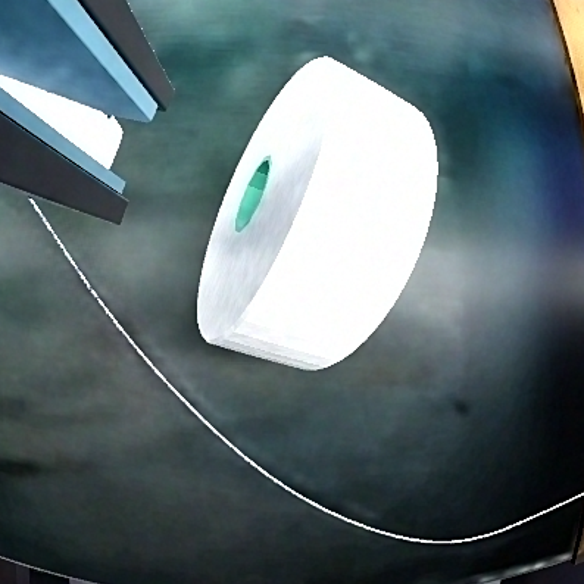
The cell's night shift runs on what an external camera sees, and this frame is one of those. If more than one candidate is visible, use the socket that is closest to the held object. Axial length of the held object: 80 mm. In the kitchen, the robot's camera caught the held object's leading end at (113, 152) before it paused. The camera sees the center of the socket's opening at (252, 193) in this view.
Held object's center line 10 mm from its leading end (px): (63, 133)
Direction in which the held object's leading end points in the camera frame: [0.88, 0.33, 0.35]
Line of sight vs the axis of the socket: 77°
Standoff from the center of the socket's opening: 26.9 mm
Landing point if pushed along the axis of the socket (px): (249, 207)
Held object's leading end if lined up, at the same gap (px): (120, 139)
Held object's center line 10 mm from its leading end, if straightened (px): (63, 133)
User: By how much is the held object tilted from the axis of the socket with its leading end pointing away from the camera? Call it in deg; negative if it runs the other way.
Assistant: -1
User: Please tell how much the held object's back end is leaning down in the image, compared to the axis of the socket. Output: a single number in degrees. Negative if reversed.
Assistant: 1
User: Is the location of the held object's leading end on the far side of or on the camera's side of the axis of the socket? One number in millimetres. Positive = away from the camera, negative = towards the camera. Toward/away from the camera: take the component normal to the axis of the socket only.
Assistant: -1.9
